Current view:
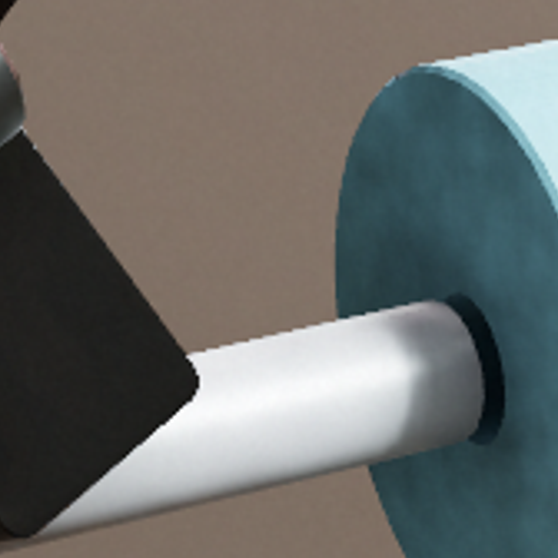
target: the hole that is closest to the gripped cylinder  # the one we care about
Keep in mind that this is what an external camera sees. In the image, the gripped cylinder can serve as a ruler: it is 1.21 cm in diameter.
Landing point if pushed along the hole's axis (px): [470, 365]
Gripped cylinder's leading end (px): [447, 370]
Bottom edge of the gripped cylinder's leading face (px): [463, 442]

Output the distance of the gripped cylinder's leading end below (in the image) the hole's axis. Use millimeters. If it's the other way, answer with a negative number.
-0.3
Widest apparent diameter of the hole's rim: 154 px
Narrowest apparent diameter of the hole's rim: 65 px

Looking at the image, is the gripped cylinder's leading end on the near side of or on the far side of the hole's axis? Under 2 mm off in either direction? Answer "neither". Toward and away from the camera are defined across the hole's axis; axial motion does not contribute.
neither
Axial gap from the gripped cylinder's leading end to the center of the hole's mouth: 2.1 mm
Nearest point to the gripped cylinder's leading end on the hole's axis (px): [446, 374]

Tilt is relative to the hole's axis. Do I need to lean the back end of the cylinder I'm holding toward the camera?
No.

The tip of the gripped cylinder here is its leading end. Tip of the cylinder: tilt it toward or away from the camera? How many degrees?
Toward, 4°
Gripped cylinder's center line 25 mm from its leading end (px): [185, 432]
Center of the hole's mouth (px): [469, 369]
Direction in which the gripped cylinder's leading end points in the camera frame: [0.82, -0.18, 0.54]
